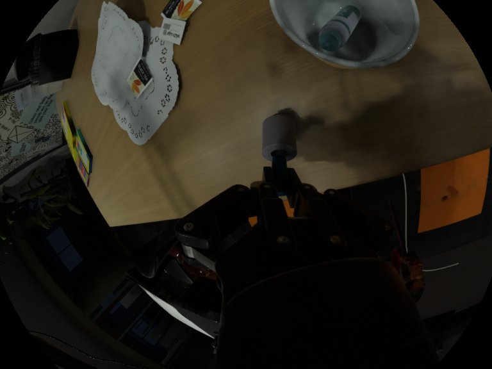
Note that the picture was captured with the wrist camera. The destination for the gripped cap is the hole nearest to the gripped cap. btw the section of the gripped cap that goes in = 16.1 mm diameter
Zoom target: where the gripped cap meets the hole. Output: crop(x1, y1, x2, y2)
crop(230, 120, 330, 220)
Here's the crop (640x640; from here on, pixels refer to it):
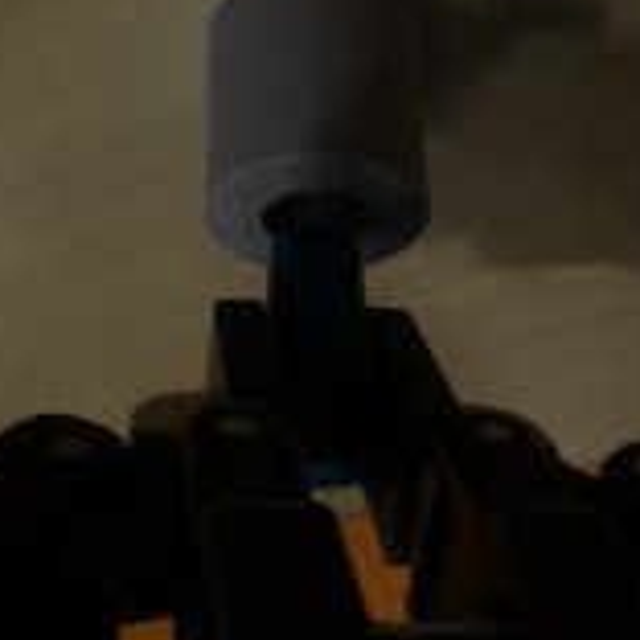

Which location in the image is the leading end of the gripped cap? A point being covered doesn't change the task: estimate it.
(315, 245)

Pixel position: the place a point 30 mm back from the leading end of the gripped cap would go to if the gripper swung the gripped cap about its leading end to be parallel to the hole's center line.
(317, 433)

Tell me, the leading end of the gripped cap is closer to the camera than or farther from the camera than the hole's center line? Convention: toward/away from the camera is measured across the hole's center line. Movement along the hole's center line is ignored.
Closer

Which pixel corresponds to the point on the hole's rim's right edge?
(372, 219)

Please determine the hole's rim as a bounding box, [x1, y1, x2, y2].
[261, 190, 372, 247]

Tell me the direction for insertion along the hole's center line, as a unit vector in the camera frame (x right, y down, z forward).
[0.06, -0.93, 0.36]

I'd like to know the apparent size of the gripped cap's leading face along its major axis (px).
92 px

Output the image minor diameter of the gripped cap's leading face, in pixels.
44 px

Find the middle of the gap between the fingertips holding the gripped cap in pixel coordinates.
(304, 365)

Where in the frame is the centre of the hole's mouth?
(317, 219)

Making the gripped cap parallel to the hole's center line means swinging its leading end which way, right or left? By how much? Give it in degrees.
Left, 0.5 deg

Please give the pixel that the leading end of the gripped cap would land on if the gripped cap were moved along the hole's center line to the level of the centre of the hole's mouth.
(314, 213)

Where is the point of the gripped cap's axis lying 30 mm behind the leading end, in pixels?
(315, 435)

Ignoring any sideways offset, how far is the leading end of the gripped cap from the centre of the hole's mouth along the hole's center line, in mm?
5.7 mm

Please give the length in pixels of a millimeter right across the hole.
6.5

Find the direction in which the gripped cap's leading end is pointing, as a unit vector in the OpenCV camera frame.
[0.07, -0.94, 0.34]
